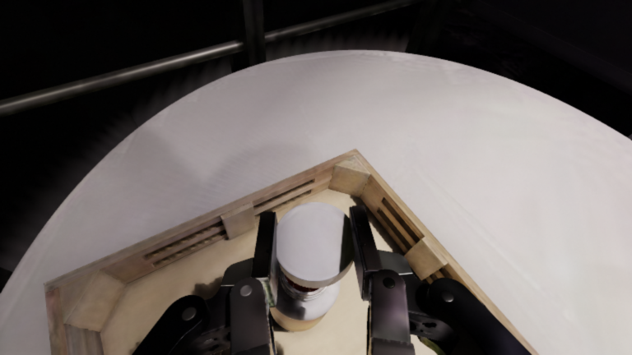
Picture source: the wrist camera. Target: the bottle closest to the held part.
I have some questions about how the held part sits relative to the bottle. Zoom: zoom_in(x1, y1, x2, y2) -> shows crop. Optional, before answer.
zoom_in(190, 175, 370, 355)
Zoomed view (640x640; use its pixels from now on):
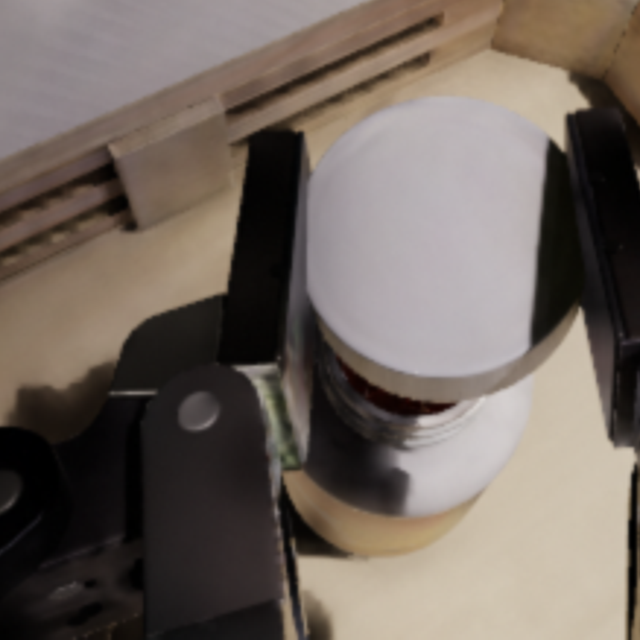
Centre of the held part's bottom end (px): (445, 255)
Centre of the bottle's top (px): (414, 331)
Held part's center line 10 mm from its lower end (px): (443, 227)
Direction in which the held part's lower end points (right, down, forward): [0.03, 0.58, 0.81]
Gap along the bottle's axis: 55.3 mm
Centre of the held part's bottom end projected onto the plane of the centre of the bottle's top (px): (412, 366)
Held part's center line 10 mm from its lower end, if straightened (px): (453, 227)
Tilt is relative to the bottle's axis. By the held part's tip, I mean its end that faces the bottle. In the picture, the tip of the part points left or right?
right
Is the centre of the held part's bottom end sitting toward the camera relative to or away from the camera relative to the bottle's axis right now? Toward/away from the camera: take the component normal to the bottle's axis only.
Toward
